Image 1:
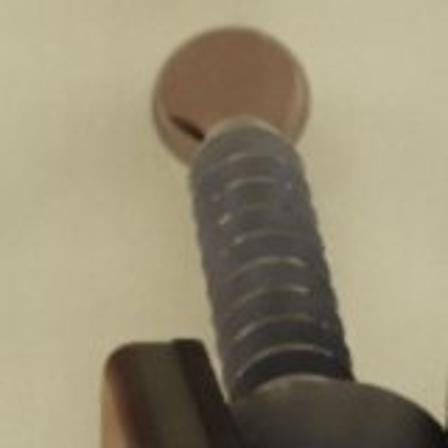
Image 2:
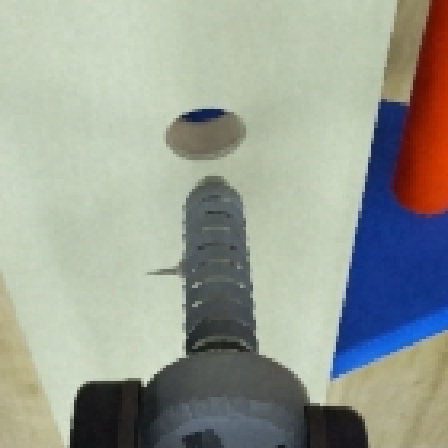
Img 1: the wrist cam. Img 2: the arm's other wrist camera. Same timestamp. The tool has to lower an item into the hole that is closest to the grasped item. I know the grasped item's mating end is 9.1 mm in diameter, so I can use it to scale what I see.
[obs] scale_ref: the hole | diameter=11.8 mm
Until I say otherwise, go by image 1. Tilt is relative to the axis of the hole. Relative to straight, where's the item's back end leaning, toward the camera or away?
It's leaning away from the camera.
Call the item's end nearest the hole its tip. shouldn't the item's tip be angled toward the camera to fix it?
no
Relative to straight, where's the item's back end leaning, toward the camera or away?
It's leaning away from the camera.
